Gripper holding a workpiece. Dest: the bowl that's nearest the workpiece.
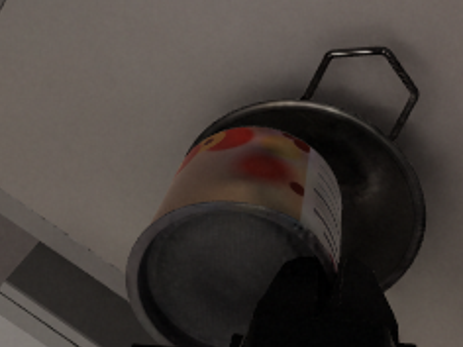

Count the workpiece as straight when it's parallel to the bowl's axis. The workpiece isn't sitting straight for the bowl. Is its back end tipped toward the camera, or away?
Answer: Toward
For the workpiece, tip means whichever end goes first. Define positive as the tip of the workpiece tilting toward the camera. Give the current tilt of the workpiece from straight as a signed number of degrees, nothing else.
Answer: -2
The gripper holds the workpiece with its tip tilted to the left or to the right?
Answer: The tip is tilted to the left.
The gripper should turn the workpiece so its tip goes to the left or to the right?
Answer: So the tip goes to the right.
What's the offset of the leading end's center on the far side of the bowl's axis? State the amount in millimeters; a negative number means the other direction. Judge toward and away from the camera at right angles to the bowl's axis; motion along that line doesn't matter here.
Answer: -7.5
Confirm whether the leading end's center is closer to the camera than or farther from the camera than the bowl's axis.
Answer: closer
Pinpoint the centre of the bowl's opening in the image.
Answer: x=295, y=216
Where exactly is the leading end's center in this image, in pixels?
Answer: x=256, y=202
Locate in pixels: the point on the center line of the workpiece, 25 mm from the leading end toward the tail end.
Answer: x=246, y=239
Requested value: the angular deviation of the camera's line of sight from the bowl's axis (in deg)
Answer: 34
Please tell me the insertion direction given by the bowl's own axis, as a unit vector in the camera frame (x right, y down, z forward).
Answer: [0.20, -0.46, 0.86]
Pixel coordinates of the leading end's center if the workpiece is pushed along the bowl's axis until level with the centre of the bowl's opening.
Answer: x=261, y=188
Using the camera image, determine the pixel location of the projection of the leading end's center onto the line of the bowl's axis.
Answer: x=291, y=230
